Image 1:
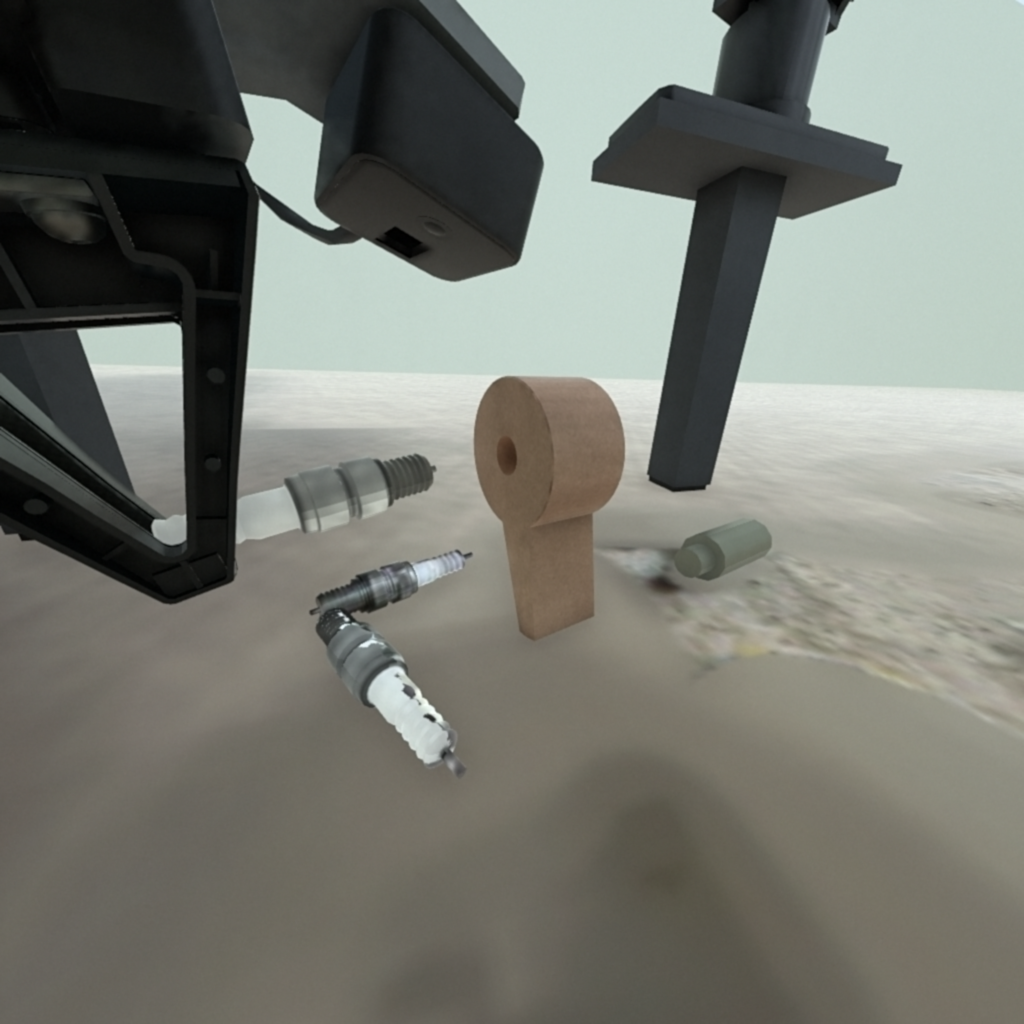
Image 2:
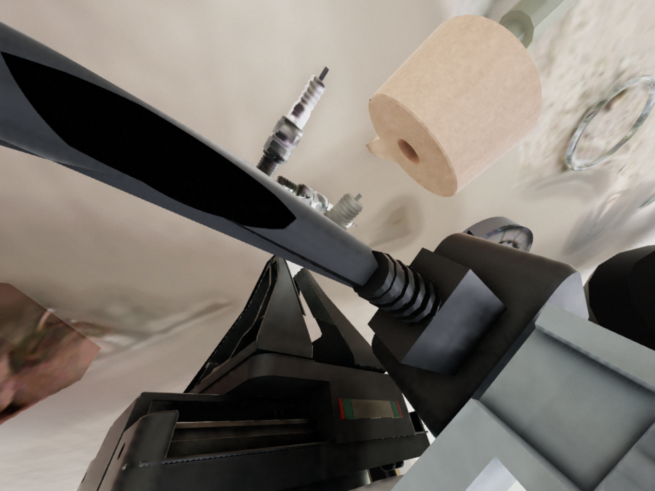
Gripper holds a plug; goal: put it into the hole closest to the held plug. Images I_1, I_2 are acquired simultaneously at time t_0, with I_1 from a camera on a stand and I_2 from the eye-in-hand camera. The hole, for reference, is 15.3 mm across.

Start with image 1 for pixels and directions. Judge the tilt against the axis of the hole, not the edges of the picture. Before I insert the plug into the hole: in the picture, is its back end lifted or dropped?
Dropped

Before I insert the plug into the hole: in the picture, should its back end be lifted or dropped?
Lifted

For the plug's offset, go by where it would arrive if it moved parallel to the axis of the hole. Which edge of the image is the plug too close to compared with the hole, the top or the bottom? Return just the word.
bottom

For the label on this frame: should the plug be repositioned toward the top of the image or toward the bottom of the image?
Top

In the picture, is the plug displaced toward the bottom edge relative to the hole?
Yes

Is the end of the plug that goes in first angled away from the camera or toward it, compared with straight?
away

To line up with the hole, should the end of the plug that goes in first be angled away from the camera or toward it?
toward

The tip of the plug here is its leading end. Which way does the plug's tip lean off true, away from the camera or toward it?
Away
